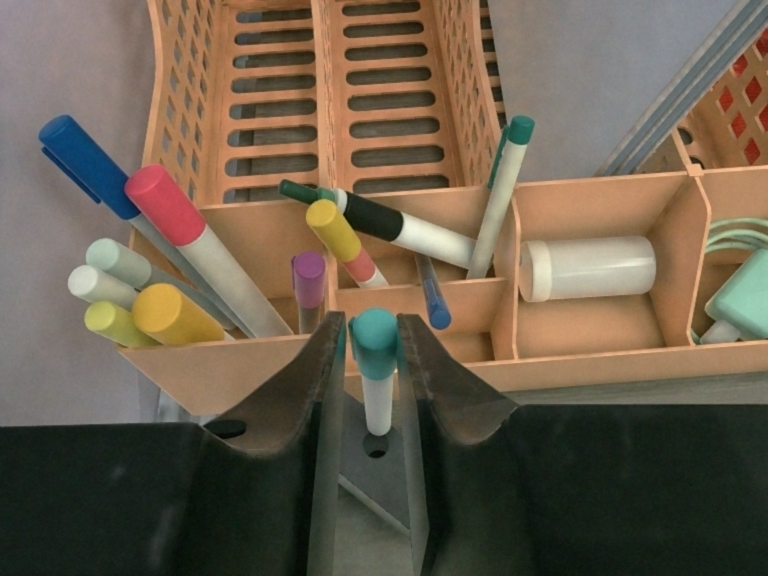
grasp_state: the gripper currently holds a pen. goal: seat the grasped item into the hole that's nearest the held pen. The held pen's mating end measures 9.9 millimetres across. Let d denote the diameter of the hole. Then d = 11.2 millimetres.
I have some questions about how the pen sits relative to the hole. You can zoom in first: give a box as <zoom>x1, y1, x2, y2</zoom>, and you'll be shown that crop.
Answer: <zoom>310, 380, 430, 500</zoom>
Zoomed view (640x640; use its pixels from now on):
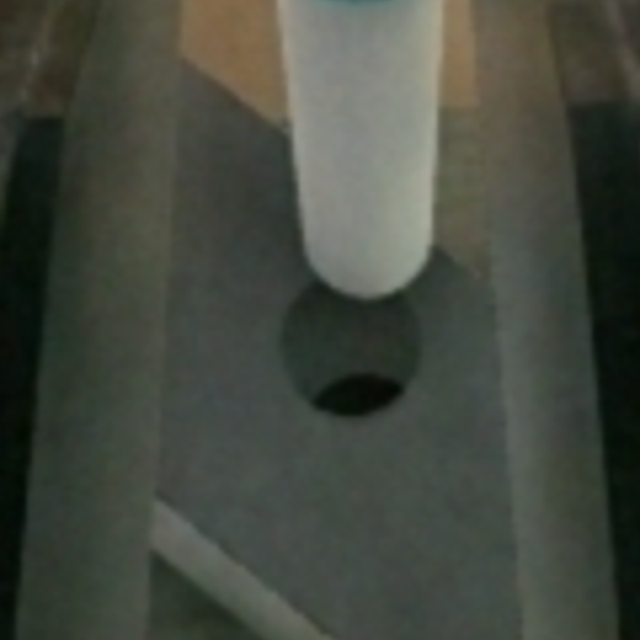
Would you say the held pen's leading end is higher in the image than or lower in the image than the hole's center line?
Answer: higher
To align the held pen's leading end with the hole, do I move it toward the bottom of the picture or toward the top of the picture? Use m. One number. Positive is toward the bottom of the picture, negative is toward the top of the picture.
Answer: +0.0078
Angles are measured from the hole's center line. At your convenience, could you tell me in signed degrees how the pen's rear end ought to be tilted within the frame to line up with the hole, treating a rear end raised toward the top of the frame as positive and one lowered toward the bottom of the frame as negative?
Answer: +2°
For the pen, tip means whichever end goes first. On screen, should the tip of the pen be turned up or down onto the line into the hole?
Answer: down
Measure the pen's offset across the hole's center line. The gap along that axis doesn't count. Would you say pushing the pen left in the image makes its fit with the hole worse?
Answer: No
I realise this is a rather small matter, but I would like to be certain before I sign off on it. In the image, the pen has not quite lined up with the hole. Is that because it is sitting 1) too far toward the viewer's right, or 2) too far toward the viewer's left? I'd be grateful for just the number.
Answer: 1
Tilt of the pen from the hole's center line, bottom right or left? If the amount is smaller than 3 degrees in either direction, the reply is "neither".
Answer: neither
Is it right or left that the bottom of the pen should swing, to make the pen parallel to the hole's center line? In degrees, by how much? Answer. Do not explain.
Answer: 1 degree right
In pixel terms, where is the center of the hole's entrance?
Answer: (350, 343)
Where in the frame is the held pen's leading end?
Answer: (367, 235)
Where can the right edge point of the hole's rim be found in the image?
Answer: (422, 342)
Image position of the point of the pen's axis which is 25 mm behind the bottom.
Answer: (365, 156)
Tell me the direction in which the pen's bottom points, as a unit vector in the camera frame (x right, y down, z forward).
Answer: [0.00, 0.44, 0.90]
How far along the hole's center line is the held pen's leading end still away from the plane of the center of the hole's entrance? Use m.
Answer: Hard to tell when looking along the axis: roughly 0.0000 to 0.0230 m. A look from the side would help.
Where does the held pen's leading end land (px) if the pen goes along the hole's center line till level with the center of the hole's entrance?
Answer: (368, 243)
